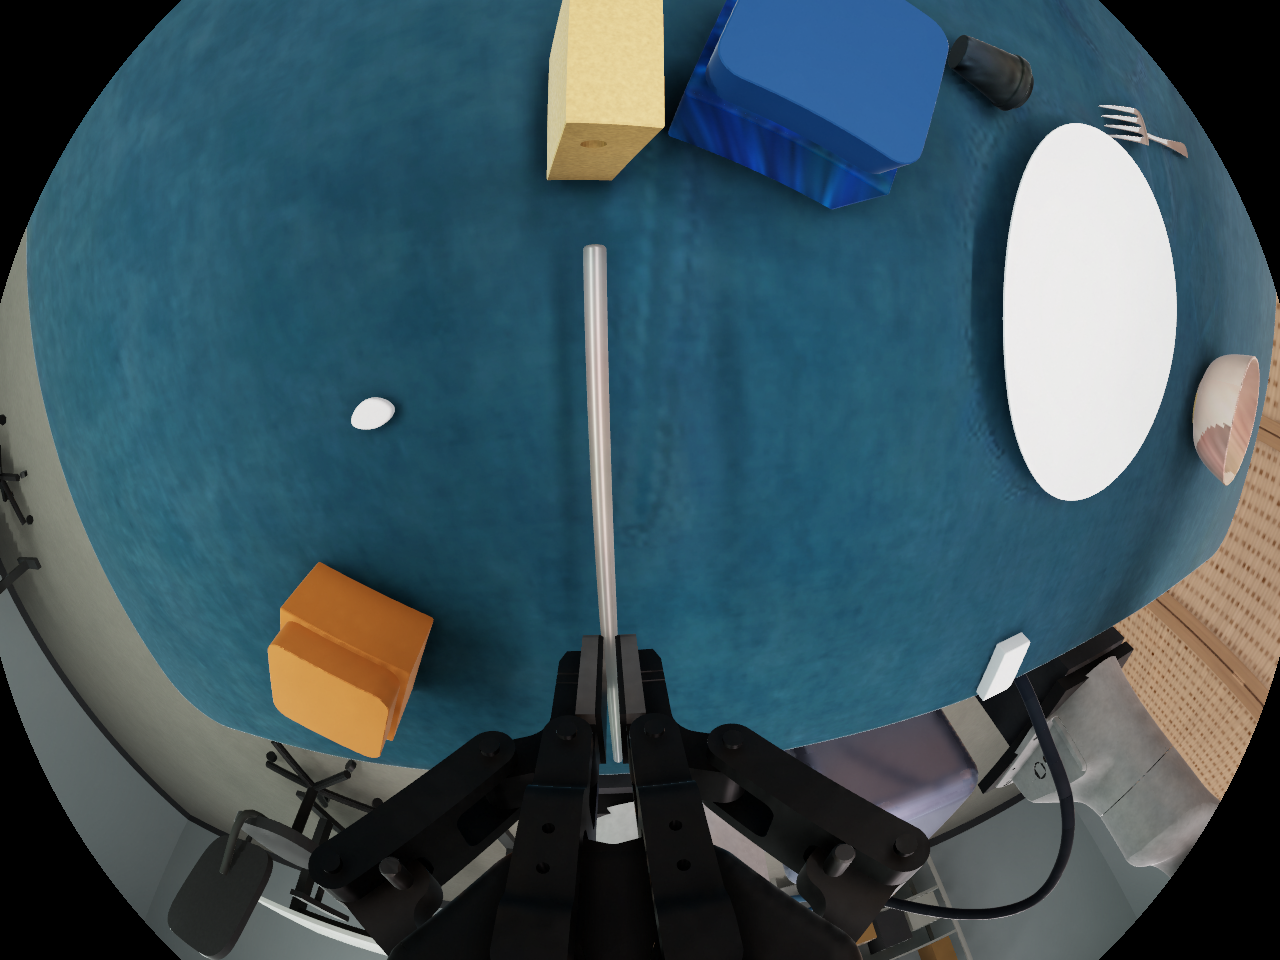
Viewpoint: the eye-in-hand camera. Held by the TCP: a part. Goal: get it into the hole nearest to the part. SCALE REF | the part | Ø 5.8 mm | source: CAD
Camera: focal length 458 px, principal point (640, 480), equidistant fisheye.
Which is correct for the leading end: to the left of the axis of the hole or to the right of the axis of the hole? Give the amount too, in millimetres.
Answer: 0 mm
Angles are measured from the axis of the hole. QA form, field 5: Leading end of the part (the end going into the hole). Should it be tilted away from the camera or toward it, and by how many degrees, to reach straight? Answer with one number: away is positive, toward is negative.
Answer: -7°
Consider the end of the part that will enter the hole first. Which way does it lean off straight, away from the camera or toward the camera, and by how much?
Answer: Away from the camera, 7°
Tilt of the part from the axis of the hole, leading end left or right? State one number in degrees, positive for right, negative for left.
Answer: 0
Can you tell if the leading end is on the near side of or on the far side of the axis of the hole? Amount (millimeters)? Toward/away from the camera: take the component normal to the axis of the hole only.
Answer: far side, 2 mm
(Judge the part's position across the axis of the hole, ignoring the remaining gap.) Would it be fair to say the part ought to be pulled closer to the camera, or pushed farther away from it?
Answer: pulled
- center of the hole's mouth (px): (593, 144)
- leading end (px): (594, 245)
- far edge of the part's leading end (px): (594, 248)
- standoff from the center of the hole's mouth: 27 mm
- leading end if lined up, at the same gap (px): (593, 245)
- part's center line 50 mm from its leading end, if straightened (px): (598, 431)
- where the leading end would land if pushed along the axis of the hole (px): (594, 146)
